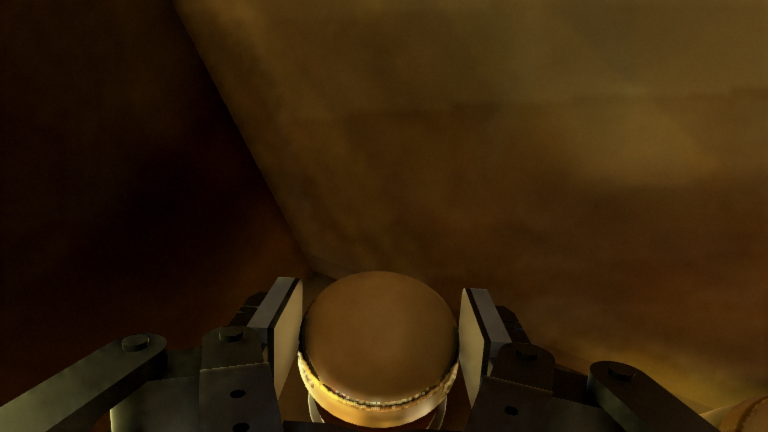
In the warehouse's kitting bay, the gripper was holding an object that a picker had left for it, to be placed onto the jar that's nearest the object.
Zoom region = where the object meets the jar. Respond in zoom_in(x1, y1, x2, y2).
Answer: zoom_in(240, 172, 500, 432)
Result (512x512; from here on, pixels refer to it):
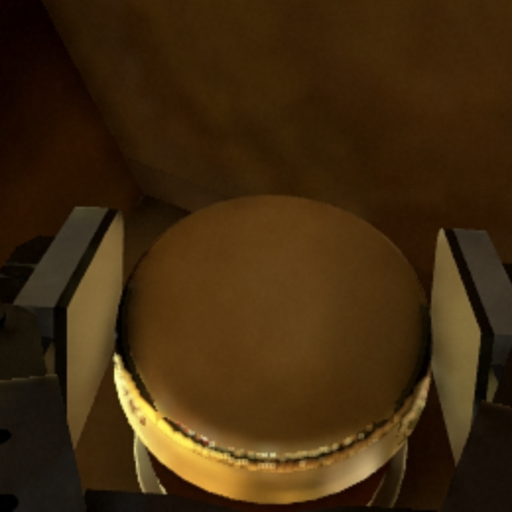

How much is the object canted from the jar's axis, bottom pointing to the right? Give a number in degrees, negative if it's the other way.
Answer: -1.7

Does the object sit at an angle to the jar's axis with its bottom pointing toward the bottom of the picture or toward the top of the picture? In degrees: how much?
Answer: down, 15.5°

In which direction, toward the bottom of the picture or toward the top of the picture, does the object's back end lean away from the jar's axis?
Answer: up

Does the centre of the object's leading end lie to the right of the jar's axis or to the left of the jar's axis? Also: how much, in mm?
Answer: 0 mm

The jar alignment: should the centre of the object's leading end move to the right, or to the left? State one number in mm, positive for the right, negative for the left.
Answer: 0

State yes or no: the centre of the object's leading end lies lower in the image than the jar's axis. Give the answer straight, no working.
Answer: no

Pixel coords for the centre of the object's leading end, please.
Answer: (272, 349)

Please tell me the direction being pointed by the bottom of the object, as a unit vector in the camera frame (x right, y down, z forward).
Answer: [-0.04, 0.72, 0.69]

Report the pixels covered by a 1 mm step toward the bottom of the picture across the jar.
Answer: 6.1

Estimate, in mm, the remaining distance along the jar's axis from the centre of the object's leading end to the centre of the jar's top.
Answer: Unclear from nearly end-on: roughly 0 to 12 mm. A side view would settle it.

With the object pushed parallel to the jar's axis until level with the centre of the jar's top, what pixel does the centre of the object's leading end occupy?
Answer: (272, 365)
